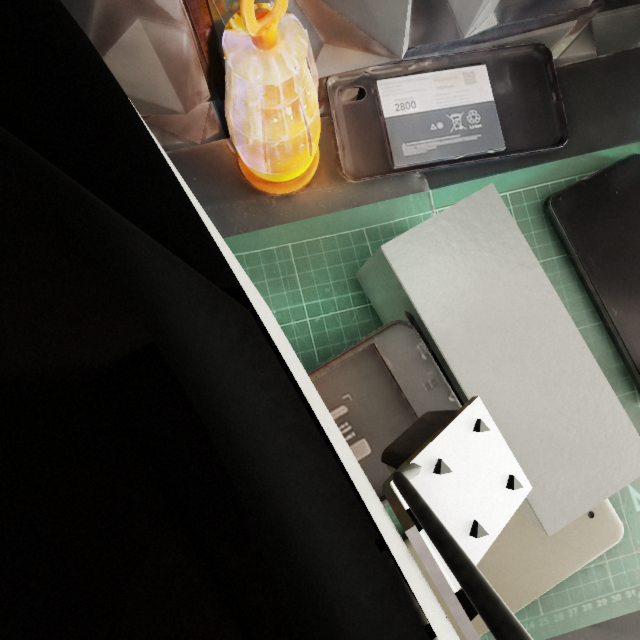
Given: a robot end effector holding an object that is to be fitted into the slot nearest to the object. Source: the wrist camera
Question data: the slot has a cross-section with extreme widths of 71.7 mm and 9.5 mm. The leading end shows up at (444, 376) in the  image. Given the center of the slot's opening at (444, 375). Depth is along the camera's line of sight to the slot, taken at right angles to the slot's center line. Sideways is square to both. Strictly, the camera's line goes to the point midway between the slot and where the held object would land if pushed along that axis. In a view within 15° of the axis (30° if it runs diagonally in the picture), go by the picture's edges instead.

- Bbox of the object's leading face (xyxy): [410, 321, 477, 430]
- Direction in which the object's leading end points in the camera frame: [0.86, -0.51, 0.08]
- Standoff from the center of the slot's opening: 1.4 mm
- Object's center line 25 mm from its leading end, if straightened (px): (398, 404)
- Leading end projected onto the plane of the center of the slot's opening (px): (447, 374)
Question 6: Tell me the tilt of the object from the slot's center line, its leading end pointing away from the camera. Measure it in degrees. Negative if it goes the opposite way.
0
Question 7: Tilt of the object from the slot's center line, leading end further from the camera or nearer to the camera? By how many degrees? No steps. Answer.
0°
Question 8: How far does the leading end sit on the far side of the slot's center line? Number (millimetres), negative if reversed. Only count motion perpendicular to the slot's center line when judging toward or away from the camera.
-5.2
